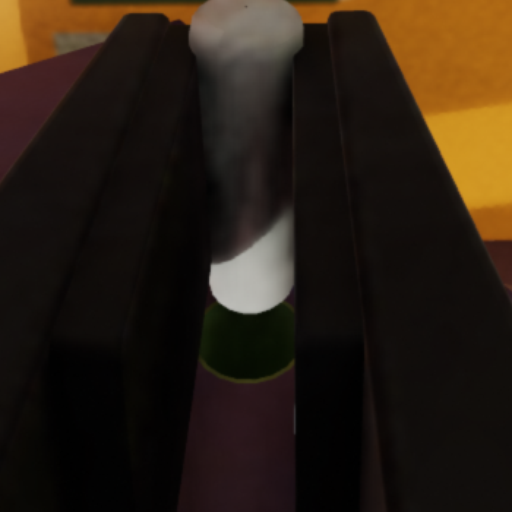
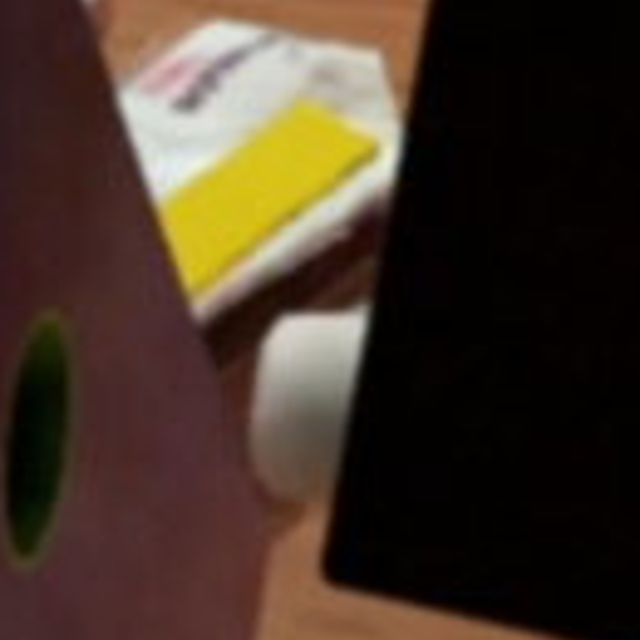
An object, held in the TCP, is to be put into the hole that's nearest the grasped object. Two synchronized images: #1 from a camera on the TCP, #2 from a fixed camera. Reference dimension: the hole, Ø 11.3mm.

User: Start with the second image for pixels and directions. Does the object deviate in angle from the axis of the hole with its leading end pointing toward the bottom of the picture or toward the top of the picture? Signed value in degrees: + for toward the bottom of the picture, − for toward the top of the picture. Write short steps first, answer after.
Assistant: Leading end at (251, 404)
10 mm back along its center line: (469, 421)
If it were straight, that would be at (469, 426)
The difference has a component of 5.2 px toward the top of the picture
At about 22.26 px/mm, that's 5.2 / 22.26 = 0.2 mm
Its back end leans asin(0.2 / 10) = 1° that way, so its leading end points toward the bottom of the picture
=> 1
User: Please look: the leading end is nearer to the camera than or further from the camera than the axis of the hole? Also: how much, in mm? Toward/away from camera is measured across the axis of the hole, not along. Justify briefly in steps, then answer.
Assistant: The second image: leading end at (251, 404), hole at (38, 439)
The first image: leading end at (252, 289), hole at (249, 335)
Let g be the gap along the axis, d the offset away from the second image's camera, and s the offset downward in the second image
s ≈ -2.6 mm
In the second image it looks 9.5 mm out along the axis: 0.97 g + 0.25 d = 9.5
In the first image it looks 0.3 mm across the axis (right is positive): -0.81 d + 0.59 s = 0.3
Solving: g = 10.4 mm, d = -2.3 mm
=> 2.3 mm nearer
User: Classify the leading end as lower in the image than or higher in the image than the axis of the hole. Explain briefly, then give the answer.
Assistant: Leading end at (251, 404), hole at (38, 439)
Gap along the axis ≈ 10.4 mm
Pushed straight in, it lands at (32, 382)
Its miss has a component of 55.2 px toward the top of the picture
Scale that way ≈ 21.43 px/mm
Offset = 55.2 / 21.43 = 2.6 mm
=> Higher
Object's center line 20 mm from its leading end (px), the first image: (249, 126)
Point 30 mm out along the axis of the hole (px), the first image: (247, 105)
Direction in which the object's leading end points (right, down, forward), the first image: [-0.03, 0.85, 0.53]
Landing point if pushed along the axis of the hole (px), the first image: (252, 360)
